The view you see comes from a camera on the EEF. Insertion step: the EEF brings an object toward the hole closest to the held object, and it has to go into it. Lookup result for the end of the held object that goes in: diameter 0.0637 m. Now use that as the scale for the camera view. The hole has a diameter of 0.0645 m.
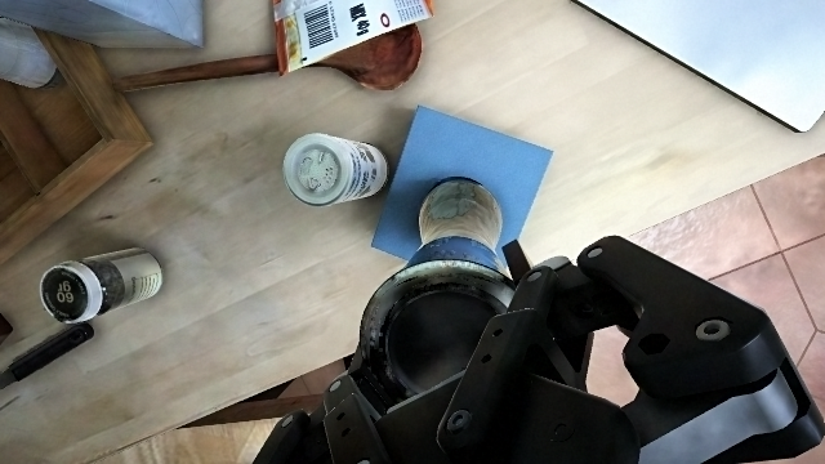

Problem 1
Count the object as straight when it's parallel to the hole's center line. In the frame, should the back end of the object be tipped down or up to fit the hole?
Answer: up
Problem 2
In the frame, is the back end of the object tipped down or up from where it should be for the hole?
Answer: down
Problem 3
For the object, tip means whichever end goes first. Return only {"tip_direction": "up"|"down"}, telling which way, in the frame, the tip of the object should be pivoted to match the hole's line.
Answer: {"tip_direction": "down"}
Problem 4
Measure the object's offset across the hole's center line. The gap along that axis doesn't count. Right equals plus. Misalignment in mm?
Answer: 3 mm
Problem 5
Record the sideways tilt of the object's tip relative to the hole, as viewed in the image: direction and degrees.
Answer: Left, 3°
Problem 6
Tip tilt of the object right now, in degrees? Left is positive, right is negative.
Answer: +3°
